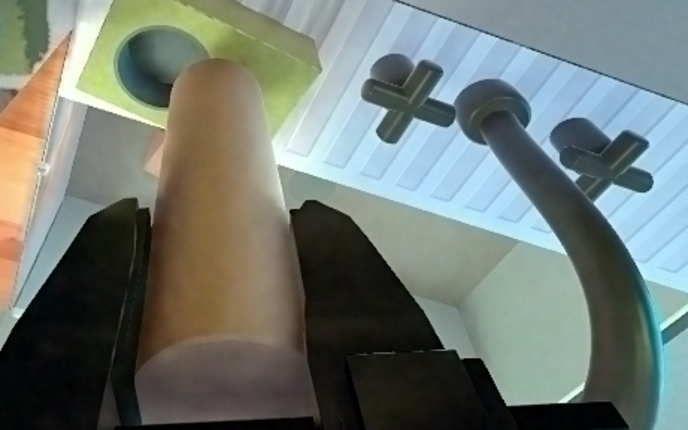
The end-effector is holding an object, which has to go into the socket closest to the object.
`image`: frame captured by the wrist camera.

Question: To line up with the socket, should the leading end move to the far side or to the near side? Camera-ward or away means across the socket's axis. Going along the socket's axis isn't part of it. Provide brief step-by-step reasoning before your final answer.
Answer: Leading end at [216, 99], socket at [163, 70]
Gap along the axis ≈ 17.9 mm
Pushed straight in, it lands at [219, 70]
Its miss has a component of 10.9 px to the near side
Scale that way ≈ 2.41 px/mm
Offset = 10.9 / 2.41 = 4.5 mm
=> far side
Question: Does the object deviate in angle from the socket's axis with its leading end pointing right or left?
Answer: left
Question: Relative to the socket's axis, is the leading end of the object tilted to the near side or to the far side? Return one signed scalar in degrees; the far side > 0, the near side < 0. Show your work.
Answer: Leading end at [216, 99]
50 mm back along its center line: [220, 211]
If it were straight, that would be at [203, 222]
The difference has a component of 13.3 px to the near side
At about 3.21 px/mm, that's 13.3 / 3.21 = 4.1 mm
Its back end leans asin(4.1 / 50) = 5° that way, so its leading end points to the far side
=> 5
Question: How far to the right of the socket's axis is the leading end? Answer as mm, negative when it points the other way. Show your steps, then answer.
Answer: Leading end at [216, 99], socket at [163, 70]
Gap along the axis ≈ 17.9 mm
Pushed straight in, it lands at [219, 70]
Its miss has a component of 55.3 px right
Scale that way ≈ 2.81 px/mm
Offset = 55.3 / 2.81 = 19.7 mm
=> 19.7
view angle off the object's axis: 30 degrees
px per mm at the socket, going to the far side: 2.4
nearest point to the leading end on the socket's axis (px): [154, 98]
